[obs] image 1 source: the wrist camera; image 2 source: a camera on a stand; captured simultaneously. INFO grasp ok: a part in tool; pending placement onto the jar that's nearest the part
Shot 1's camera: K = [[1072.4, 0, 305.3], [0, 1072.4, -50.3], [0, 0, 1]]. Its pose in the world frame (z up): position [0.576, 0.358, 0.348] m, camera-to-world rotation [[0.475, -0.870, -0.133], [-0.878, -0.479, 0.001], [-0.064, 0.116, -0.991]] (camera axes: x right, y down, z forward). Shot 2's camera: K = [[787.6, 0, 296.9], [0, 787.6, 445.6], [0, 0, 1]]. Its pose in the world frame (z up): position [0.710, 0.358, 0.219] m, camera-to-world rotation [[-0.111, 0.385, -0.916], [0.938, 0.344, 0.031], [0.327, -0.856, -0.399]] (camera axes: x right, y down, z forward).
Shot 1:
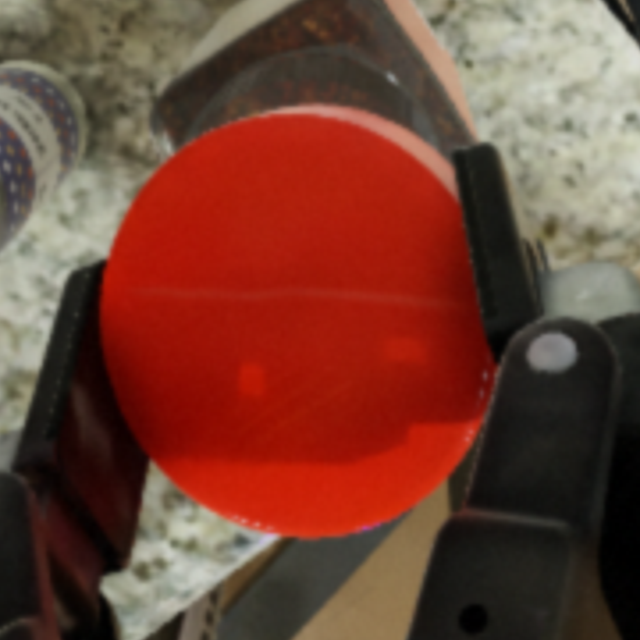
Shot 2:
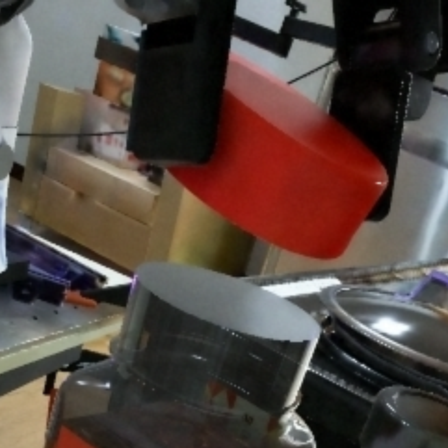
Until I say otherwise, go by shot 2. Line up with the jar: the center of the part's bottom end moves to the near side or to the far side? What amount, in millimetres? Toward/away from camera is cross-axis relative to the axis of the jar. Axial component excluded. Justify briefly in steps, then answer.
Shot 2: leading end at [247, 192], jar at [230, 298]
Shot 1: leading end at [319, 288], jar at [307, 218]
Let g be the gap along the axis, d the offset away from shot 2's camera, and s the offset to the right in shot 2
s ≈ -3.8 mm
In shot 2 it looks 25.7 mm out along the axis: 0.97 g + 0.26 d = 25.7
In shot 1 it looks 10.0 mm out along the axis: 0.36 g + 0.91 d - 0.19 s = 10.0
Solving: g = 26.6 mm, d = -0.3 mm
Answer: 0.3 mm to the far side

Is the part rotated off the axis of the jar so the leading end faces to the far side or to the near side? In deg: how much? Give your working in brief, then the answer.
If it were straight, the part would be seen about 82° from end-on
It's seen about 73° from end-on
Its tail end leans 82 - 73 = 9° to the near side, so its leading end points to the far side
Answer: 9° to the far side
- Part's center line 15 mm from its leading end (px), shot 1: [298, 310]
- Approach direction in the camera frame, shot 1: [0.06, -0.12, 0.99]
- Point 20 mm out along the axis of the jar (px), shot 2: [254, 224]
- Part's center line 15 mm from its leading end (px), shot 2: [279, 138]
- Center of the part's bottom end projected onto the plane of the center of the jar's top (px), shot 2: [216, 294]
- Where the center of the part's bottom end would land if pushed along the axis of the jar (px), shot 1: [327, 224]
